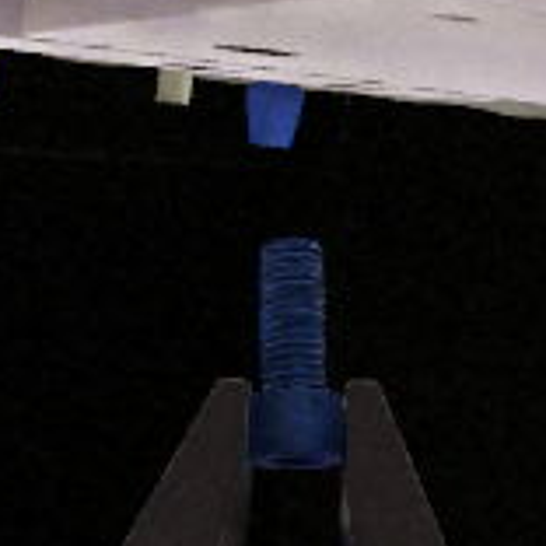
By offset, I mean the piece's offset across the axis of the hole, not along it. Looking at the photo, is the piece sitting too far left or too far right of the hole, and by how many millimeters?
Too far right, 7.3 mm
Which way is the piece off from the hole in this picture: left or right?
right
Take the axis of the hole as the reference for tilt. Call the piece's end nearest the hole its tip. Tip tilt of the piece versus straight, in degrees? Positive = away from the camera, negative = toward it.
+29.4°
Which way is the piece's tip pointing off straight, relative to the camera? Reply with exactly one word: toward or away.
away
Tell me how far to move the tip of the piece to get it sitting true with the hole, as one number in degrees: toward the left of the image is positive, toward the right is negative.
-6.4°
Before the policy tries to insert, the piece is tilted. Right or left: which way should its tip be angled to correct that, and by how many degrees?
Right, 6.4 degrees
